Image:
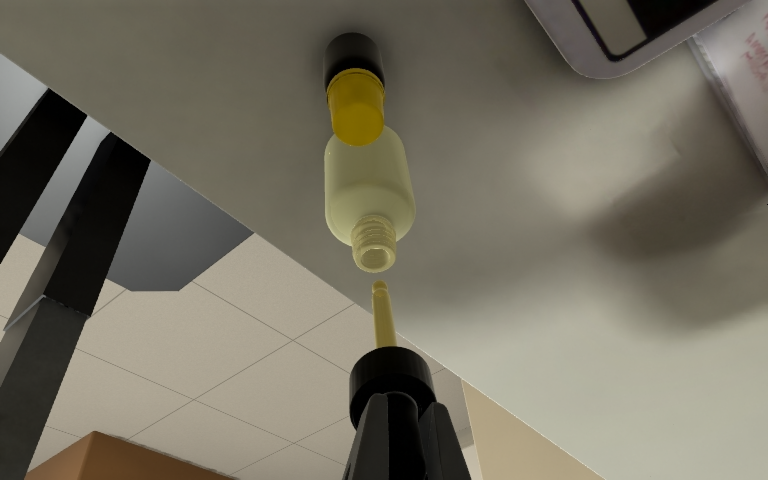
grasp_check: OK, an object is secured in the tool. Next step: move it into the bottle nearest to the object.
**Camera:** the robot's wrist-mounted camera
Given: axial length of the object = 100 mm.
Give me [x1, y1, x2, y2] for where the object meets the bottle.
[310, 230, 460, 380]
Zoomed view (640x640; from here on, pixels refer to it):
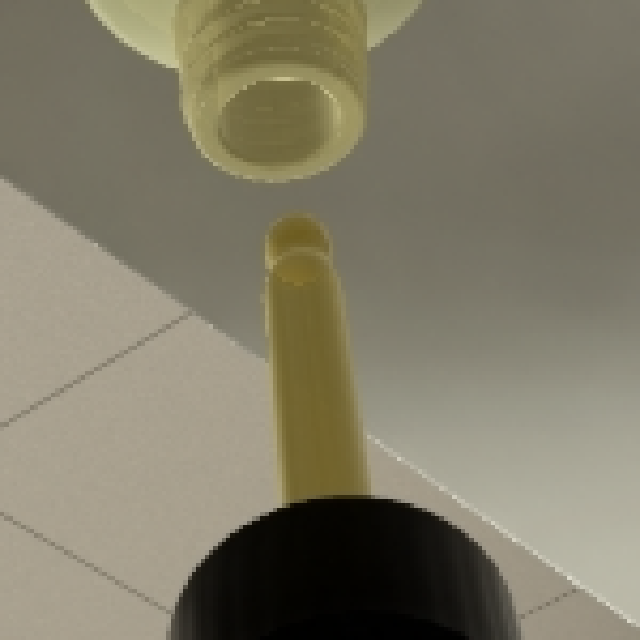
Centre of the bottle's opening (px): (279, 124)
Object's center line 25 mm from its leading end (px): (311, 370)
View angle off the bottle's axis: 46 degrees
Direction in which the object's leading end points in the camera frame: [-0.06, -0.36, 0.93]
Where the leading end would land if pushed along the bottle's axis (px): (285, 125)
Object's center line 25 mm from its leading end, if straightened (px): (319, 459)
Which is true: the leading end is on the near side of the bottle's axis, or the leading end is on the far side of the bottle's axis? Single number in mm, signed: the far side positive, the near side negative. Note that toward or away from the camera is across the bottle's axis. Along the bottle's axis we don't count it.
0.3
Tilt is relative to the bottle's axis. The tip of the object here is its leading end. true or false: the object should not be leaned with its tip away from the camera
true
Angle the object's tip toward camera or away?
toward
